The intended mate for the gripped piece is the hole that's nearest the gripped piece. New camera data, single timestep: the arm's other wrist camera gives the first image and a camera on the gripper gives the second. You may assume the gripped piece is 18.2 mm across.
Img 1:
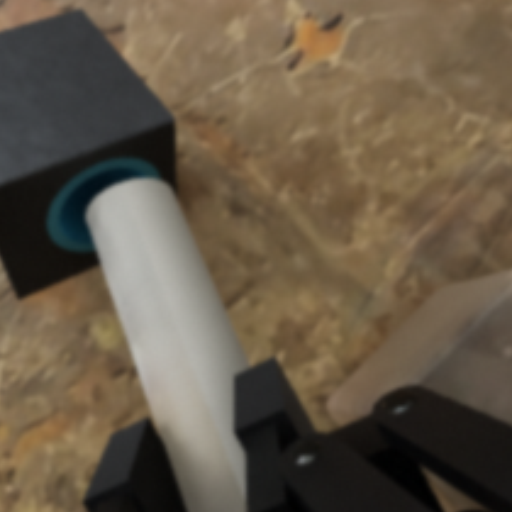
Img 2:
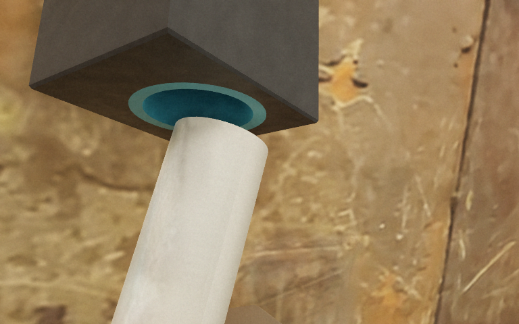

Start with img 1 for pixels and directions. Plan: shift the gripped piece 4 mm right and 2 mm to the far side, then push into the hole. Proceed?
No. That move goes the wrong way. Swing the gripped piece's tail end 10° right and 6° to the near side, pivoting on its leading end. Shift the gripped piece 4 mm left and 2 mm to the far side. Then push it straight in.
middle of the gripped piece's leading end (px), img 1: x=129, y=205
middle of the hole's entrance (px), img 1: x=106, y=207
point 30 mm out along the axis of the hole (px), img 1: x=175, y=317
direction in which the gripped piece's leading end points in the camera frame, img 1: [-0.34, -0.80, 0.49]
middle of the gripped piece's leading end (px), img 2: x=222, y=138
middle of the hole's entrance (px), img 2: x=198, y=111
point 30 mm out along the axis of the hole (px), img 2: x=186, y=272
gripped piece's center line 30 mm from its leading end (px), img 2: x=176, y=297
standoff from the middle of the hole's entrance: 5 mm
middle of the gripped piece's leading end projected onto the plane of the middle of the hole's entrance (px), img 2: x=223, y=114
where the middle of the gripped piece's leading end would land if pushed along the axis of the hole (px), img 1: x=119, y=190
